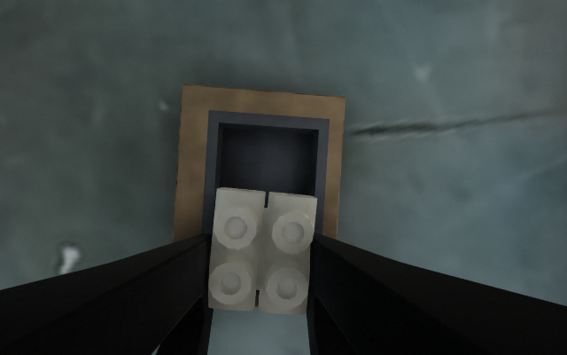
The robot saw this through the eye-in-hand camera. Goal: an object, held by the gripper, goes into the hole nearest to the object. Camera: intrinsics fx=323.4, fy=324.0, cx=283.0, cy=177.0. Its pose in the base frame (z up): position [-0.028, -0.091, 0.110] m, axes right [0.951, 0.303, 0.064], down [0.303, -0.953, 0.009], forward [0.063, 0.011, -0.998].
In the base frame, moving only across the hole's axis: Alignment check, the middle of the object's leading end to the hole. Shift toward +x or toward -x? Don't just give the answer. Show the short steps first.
Move to the right ≈ 0.8 mm, along [0.95, 0.30, 0.00]
Move toward the bottom of the picture ≈ -13.8 mm, along [0.30, -0.95, 0.00]
x: 0.8 × 0.95 + -13.8 × 0.3 = -3.4 mm
=> -x

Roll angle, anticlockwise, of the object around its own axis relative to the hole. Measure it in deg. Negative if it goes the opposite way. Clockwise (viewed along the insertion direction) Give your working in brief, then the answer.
Across its leading end, its midline runs from (218, 238) to (305, 245)
Matched to the hole, that would run from (218, 239) to (306, 244)
So it's rolled about 2° clockwise
=> -2

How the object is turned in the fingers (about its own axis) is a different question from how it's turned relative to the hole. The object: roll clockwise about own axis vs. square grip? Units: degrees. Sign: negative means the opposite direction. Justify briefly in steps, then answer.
Across its leading end, its midline runs from (218, 238) to (305, 245)
Square in the fingers, that would run from (217, 242) to (306, 241)
So it's rolled about 5° clockwise
=> 5

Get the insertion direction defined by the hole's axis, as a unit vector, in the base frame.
[0.00, 0.00, -1.00]

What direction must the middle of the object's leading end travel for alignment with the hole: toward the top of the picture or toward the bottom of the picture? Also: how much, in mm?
up, 13.8 mm

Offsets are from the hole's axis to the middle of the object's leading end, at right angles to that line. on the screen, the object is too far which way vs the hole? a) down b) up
a

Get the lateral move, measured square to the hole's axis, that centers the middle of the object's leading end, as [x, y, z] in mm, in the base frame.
[-3.4, 13.4, 0.0]

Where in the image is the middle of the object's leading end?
(262, 242)

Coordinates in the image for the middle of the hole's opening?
(265, 182)

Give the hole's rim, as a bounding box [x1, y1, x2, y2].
[211, 122, 318, 240]

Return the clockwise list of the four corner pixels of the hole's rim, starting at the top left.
(218, 122), (318, 129), (311, 240), (211, 235)

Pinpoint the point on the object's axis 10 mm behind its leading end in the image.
(261, 252)

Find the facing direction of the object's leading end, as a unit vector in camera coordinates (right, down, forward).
[-0.05, -0.01, 1.00]

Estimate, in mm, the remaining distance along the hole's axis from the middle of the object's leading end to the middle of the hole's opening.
Can't tell exactly when looking along the axis: probably 0 to 9 mm. A look from the side would settle it.

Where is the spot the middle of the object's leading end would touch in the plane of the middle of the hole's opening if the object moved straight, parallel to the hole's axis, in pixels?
(262, 239)
